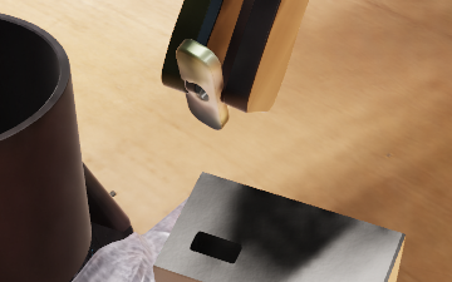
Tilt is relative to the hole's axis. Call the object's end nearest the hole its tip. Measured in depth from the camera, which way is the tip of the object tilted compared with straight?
Away from the camera

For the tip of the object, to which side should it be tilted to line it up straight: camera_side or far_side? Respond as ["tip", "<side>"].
["tip", "camera_side"]

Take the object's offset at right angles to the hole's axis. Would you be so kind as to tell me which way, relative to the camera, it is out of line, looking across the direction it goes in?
Away from the camera

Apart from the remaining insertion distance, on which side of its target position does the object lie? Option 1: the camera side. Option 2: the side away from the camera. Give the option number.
2

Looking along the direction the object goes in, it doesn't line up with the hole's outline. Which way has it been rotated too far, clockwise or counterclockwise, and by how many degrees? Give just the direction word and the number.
clockwise 14

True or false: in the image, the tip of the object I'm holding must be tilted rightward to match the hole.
False

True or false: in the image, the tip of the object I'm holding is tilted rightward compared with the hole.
True
